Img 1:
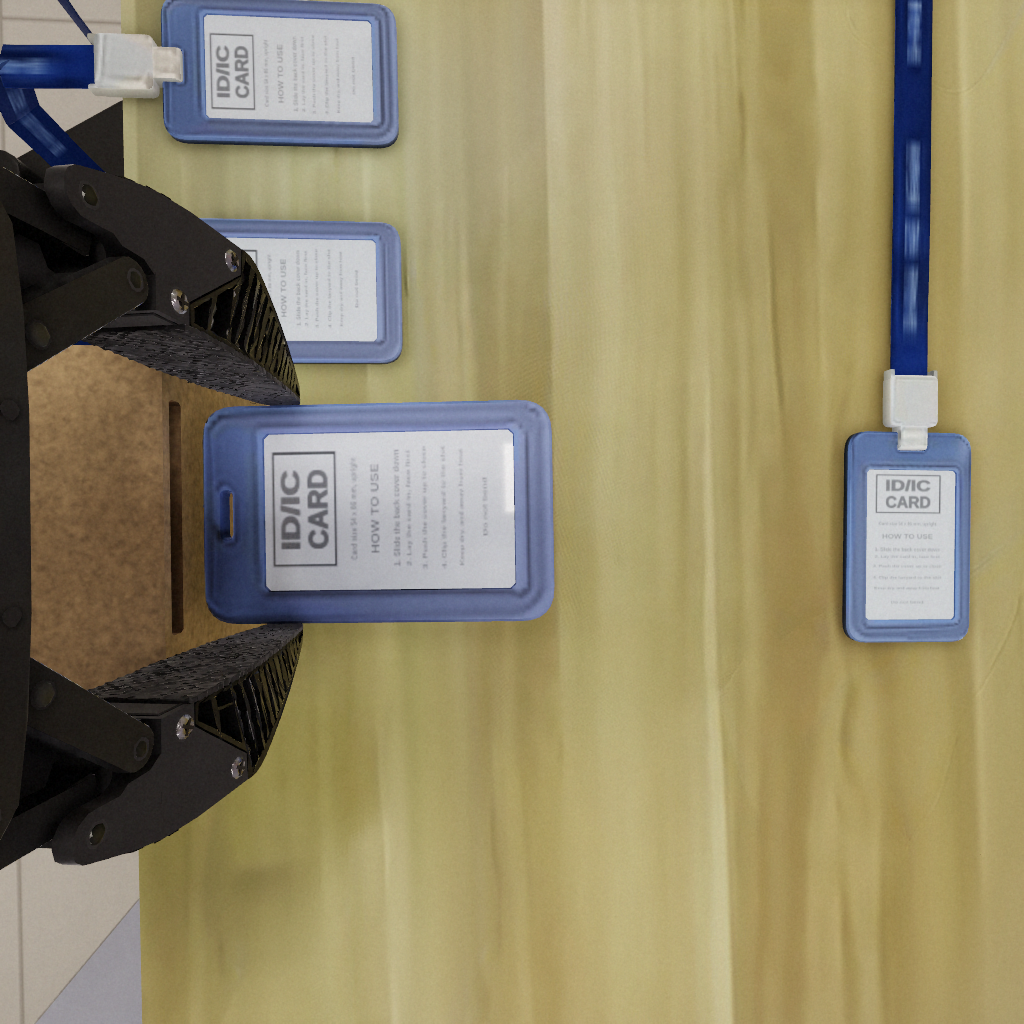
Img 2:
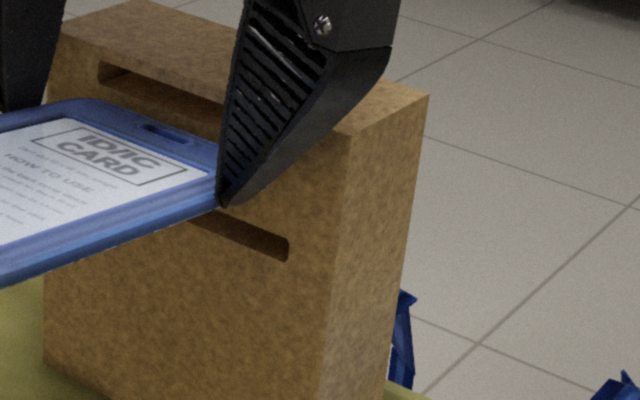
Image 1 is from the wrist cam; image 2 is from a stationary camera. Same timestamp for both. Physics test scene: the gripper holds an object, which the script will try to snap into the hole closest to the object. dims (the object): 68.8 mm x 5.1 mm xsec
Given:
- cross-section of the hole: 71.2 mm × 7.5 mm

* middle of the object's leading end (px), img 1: (206, 515)
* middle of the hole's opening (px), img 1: (176, 517)
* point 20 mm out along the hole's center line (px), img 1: (243, 516)
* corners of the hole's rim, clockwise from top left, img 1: (168, 398), (180, 403), (183, 631), (172, 636)
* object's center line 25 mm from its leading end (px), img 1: (283, 514)
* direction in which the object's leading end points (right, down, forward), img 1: [-1.00, 0.02, 0.04]
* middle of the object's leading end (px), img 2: (181, 137)
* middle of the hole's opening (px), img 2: (194, 107)
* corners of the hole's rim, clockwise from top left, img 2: (98, 59), (301, 133), (298, 159), (97, 83)
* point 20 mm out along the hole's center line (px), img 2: (148, 127)
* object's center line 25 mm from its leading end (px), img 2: (122, 154)
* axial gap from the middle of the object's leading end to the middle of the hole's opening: 5.7 mm
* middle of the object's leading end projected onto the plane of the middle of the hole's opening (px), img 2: (194, 131)
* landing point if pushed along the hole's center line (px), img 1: (187, 515)

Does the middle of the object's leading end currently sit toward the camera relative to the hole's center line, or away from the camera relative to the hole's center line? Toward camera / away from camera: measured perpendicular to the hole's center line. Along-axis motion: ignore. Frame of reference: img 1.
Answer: away

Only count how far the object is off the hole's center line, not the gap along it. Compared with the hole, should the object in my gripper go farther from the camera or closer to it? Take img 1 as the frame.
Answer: It should go closer to the camera.

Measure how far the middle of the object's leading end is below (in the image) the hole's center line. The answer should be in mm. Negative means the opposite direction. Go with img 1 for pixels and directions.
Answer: -0.5

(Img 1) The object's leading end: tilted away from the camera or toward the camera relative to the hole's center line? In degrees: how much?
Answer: away, 7 deg

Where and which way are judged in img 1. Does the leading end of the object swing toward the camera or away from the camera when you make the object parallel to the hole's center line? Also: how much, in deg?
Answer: toward, 7 deg

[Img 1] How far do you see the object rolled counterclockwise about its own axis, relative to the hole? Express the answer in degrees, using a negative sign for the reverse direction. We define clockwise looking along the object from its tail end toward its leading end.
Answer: 0
